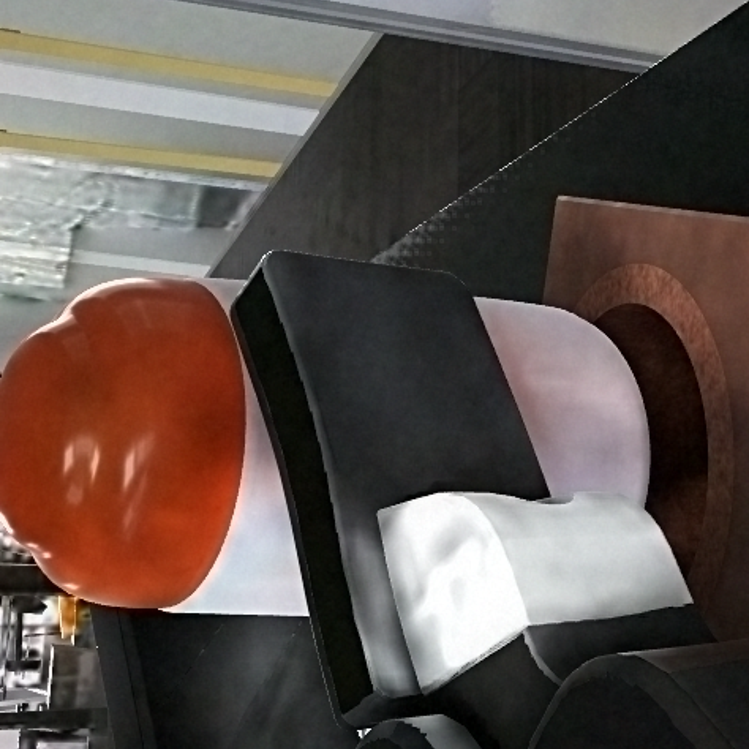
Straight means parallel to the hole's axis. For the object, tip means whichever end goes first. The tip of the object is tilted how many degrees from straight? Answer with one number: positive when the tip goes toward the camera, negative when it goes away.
-17°
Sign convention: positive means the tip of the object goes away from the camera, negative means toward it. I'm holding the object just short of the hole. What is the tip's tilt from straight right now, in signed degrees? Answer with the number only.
17
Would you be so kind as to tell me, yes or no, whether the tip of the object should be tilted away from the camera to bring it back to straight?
No
